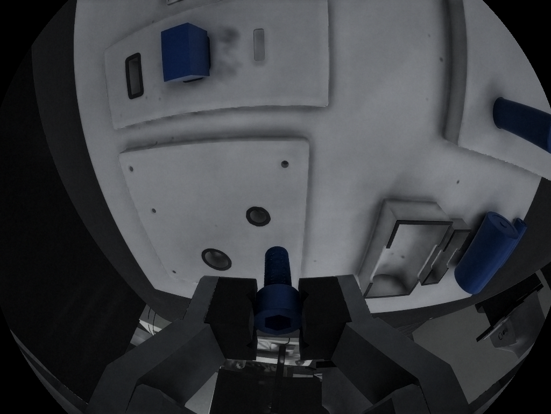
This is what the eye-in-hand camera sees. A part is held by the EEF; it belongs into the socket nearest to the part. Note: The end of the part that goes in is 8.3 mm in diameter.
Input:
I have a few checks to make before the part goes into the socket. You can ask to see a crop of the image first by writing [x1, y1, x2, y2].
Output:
[200, 150, 410, 360]
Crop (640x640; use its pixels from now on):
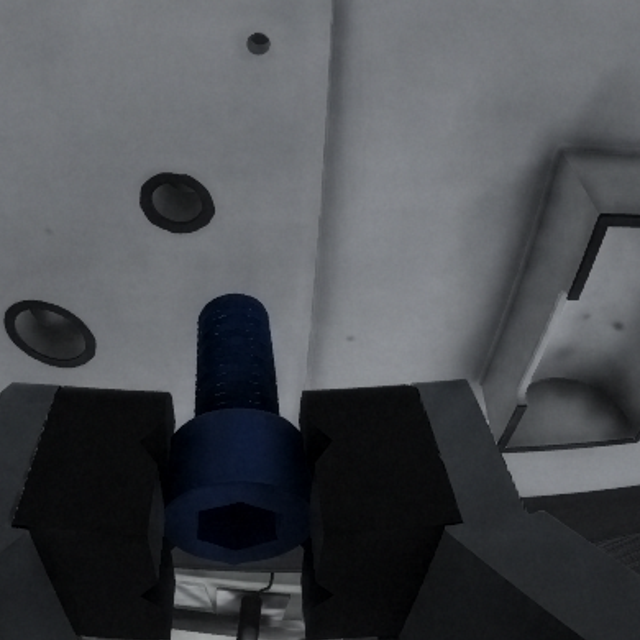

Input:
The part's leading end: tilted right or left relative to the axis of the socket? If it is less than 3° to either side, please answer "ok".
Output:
left

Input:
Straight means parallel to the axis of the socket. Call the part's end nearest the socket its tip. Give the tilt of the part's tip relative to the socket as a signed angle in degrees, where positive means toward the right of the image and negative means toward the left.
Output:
-5°

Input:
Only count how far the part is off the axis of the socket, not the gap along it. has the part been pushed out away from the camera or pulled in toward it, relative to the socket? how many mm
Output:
pulled in toward the camera, 11.2 mm

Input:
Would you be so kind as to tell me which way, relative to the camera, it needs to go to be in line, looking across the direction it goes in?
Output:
Away from the camera

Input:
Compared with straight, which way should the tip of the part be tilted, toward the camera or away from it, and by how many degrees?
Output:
Toward the camera, 10°

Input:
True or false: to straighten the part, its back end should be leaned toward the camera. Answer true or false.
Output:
false

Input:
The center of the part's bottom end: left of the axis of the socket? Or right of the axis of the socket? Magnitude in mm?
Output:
right, 11.4 mm

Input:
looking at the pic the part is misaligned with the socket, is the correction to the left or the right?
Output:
to the left

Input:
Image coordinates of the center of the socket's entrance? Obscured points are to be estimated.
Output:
(176, 204)

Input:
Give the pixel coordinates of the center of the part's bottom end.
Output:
(233, 318)

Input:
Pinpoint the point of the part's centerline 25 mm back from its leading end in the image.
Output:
(236, 492)

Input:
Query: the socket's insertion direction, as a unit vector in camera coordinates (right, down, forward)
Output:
[0.12, -0.54, 0.83]

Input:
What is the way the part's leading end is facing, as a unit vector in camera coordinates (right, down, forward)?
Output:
[-0.01, -0.40, 0.91]

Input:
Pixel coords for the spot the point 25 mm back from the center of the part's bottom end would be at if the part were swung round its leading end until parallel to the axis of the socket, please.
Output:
(201, 512)

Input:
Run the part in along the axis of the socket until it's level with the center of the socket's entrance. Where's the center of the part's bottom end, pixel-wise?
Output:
(257, 166)
